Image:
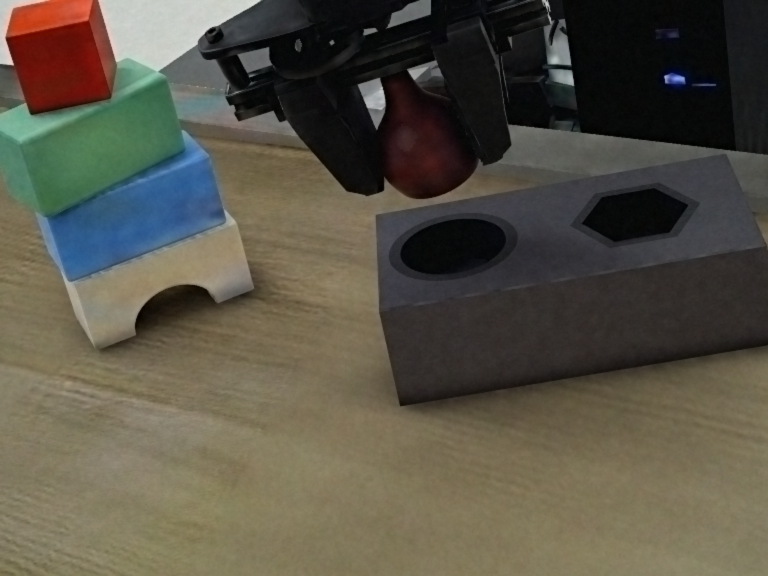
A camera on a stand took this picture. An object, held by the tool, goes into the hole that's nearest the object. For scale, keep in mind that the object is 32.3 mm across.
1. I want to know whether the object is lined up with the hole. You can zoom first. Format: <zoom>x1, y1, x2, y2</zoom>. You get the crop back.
<zoom>300, 0, 650, 350</zoom>
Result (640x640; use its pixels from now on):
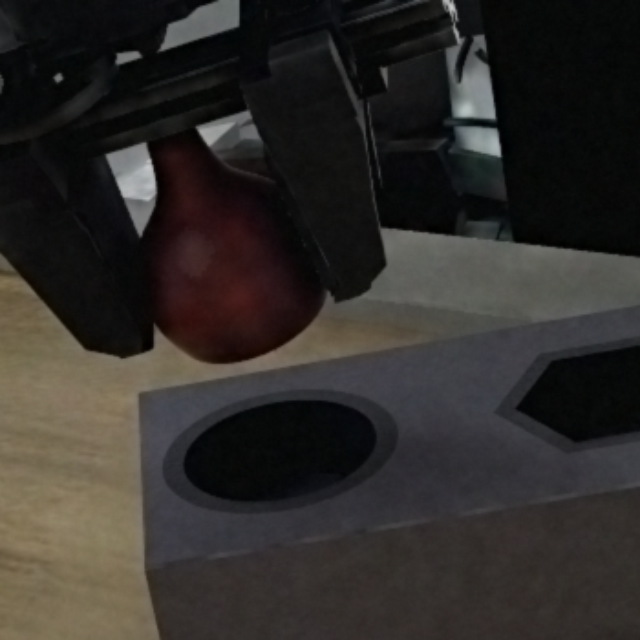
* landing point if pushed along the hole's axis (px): x=279, y=458
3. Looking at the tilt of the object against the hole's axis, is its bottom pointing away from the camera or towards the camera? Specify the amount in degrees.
away, 8°
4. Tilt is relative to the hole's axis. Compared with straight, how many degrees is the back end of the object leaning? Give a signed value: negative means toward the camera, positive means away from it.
-8°
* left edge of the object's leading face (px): x=172, y=338
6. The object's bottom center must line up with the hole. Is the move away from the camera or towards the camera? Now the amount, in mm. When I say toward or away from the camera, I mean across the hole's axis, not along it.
away, 3.0 mm
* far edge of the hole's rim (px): x=270, y=403
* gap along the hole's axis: 29.9 mm
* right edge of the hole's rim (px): x=375, y=431
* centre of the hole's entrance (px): x=279, y=449
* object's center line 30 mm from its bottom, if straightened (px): x=221, y=150
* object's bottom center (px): x=251, y=309
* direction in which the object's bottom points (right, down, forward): [0.37, 0.71, 0.61]
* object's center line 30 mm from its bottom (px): x=187, y=173
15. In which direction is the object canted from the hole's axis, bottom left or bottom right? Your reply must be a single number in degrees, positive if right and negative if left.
12
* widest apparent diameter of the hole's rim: 195 px
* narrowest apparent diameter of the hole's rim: 96 px
